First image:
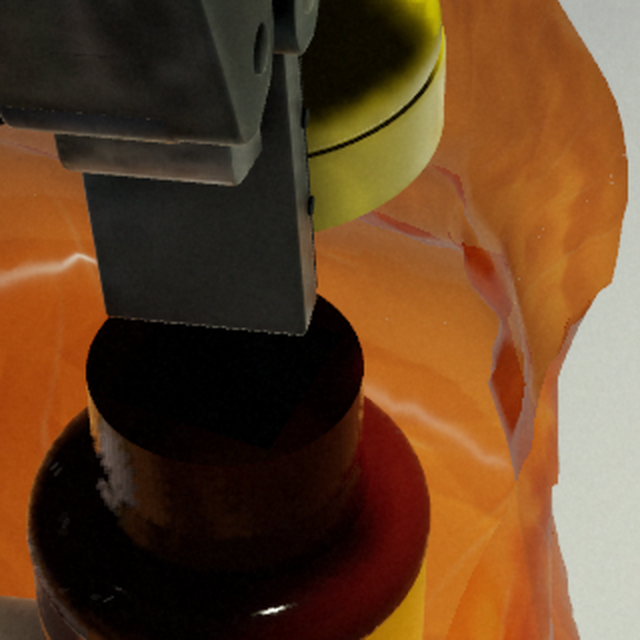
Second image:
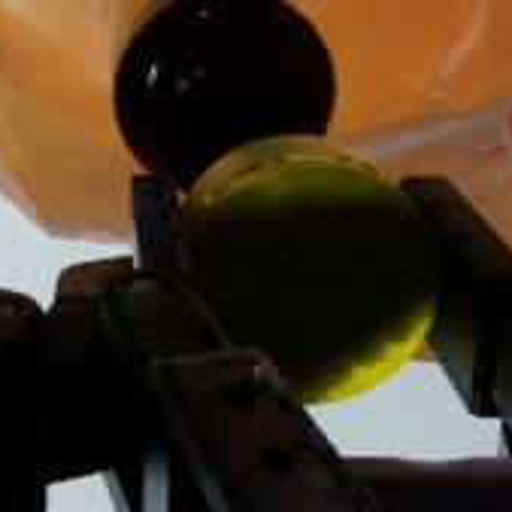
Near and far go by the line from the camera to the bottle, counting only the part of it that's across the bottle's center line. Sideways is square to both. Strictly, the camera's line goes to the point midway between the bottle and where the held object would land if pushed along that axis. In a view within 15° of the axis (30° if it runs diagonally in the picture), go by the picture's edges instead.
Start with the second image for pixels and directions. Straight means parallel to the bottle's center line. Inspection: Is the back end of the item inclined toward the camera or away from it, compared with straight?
The back end is inclined 4° toward the camera.
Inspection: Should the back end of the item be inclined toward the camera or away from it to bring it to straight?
The back end should be inclined 4° away from the camera.
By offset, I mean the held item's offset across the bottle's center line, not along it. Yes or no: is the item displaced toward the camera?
No
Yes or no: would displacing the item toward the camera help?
Yes
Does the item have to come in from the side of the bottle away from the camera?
Yes
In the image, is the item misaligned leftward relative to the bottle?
No
